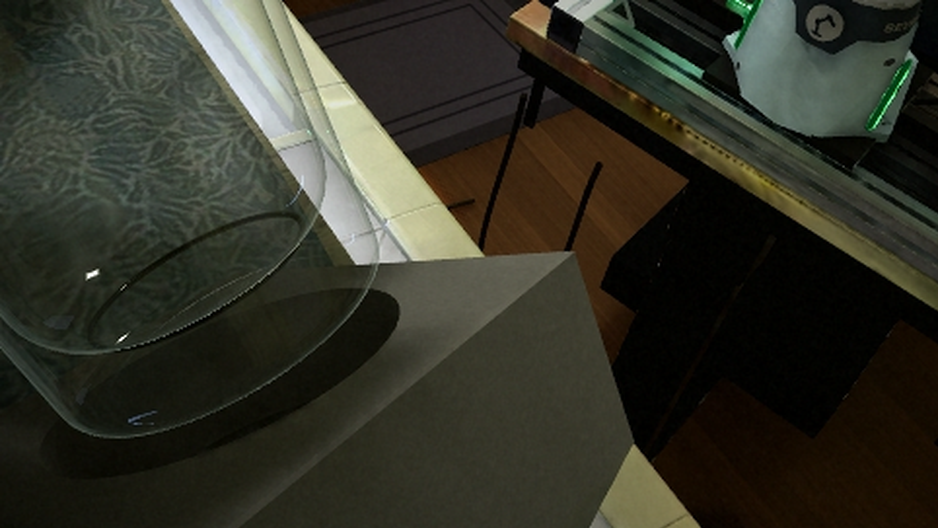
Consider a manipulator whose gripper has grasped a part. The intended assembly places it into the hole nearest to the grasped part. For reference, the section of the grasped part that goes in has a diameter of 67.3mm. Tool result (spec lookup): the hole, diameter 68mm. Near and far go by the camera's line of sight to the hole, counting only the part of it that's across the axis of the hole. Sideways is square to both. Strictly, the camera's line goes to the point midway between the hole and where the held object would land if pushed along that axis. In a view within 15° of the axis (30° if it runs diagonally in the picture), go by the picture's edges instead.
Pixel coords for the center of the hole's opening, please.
(224, 371)
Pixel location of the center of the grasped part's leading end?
(231, 333)
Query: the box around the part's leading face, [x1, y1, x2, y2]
[80, 242, 379, 444]
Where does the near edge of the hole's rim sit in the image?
(249, 434)
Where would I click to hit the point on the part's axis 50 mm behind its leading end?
(81, 90)
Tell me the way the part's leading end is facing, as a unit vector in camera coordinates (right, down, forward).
[0.38, 0.82, 0.43]
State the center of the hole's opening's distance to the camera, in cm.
20.1 cm
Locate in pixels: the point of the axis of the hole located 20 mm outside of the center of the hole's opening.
(179, 272)
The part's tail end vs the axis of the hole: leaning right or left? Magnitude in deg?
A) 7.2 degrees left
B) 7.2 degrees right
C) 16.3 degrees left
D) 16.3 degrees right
A
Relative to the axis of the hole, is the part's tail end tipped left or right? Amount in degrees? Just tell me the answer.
left, 7.2 degrees
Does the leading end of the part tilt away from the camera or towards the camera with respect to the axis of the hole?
away
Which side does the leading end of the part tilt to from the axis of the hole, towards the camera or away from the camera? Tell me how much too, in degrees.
away, 5.2 degrees
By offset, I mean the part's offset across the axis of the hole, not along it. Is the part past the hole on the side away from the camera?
Yes
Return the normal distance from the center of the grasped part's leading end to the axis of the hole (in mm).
4.9 mm
